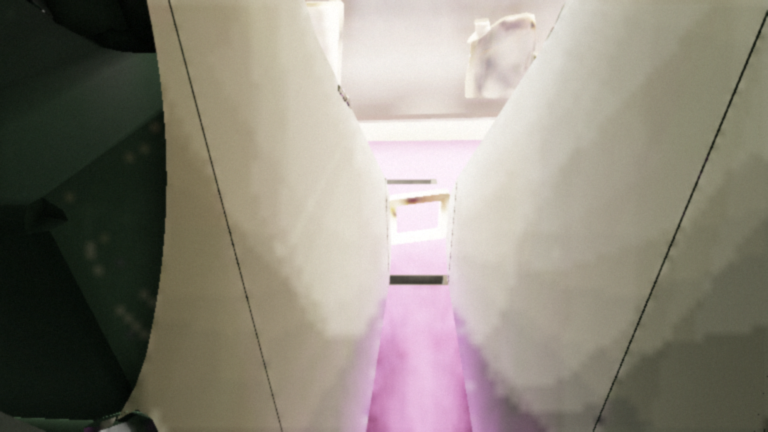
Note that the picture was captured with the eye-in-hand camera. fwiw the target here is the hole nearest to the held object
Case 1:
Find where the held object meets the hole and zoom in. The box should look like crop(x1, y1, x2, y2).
crop(320, 140, 500, 320)
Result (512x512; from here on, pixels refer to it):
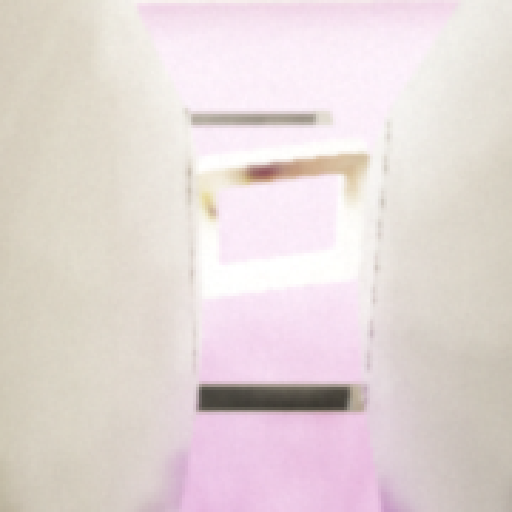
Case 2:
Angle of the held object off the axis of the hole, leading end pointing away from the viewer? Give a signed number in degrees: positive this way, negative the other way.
12
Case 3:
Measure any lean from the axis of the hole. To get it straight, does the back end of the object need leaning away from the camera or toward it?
Away from the camera
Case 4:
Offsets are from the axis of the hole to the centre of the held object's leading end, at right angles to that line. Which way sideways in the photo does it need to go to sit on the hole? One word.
left
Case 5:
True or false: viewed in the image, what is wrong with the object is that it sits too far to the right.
True
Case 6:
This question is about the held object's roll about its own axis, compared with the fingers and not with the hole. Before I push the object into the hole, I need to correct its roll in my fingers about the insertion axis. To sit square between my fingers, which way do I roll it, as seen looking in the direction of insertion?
Clockwise
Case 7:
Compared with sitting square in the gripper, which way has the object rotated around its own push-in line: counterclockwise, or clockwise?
It has rotated counterclockwise, by 13 degrees.
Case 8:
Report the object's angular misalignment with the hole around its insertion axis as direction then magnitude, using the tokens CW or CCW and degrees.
CCW 11
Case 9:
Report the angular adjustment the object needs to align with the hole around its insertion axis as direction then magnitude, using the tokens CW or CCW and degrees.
CW 11
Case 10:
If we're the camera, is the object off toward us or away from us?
away from us
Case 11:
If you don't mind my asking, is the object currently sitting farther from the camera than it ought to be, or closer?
farther
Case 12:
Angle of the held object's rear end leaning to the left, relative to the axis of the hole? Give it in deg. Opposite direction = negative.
-1
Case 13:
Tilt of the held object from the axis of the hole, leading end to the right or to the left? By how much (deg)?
left, 1°
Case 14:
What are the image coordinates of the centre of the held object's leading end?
(277, 281)
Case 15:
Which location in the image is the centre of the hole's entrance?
(256, 397)
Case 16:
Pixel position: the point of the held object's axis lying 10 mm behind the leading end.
(280, 188)
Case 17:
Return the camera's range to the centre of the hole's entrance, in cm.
10.7 cm
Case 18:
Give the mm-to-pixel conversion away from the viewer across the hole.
7.8
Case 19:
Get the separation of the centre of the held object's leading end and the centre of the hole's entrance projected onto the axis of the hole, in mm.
7 mm
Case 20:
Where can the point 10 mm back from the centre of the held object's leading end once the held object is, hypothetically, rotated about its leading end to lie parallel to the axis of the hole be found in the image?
(279, 172)
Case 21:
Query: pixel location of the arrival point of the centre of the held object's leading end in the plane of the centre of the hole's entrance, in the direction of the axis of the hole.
(276, 356)
